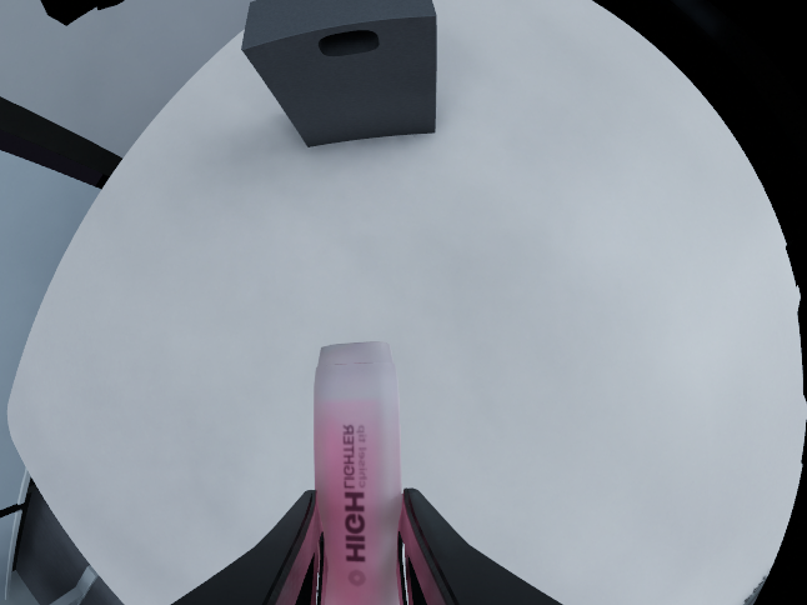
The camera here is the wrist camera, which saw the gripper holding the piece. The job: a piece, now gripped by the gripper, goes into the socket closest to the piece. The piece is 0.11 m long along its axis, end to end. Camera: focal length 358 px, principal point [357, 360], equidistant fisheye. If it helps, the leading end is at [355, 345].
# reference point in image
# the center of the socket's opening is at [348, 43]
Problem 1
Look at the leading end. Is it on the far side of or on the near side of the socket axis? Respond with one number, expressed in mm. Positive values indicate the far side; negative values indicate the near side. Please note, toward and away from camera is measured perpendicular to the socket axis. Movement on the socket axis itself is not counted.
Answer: -15.7

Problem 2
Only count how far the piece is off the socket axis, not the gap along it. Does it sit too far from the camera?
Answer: No.

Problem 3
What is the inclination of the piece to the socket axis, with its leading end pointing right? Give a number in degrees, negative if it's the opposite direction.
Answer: 1

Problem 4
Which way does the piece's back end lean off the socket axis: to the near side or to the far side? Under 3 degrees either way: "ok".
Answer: Near side

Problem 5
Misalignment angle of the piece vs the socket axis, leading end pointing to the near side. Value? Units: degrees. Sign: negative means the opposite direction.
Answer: -13

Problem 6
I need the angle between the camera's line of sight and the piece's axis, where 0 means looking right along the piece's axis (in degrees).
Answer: 78

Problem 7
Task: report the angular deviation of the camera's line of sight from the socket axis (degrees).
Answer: 42

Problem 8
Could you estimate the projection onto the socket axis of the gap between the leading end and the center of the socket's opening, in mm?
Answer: 133.0

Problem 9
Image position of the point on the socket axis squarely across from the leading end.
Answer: [365, 344]
